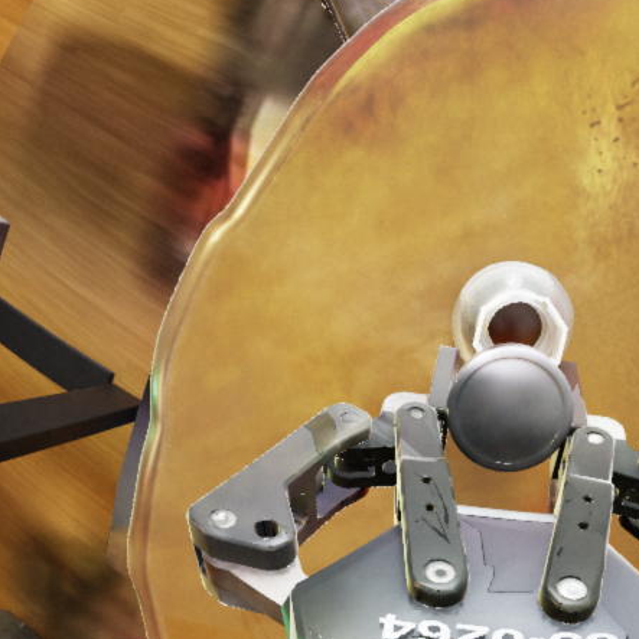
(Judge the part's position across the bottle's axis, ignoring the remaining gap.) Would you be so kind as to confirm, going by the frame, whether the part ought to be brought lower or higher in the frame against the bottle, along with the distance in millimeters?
Higher, 18.4 mm
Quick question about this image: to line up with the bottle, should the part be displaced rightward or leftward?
It should be displaced rightward.
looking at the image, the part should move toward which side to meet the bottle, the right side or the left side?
the right side
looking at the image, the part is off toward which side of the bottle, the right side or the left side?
the left side
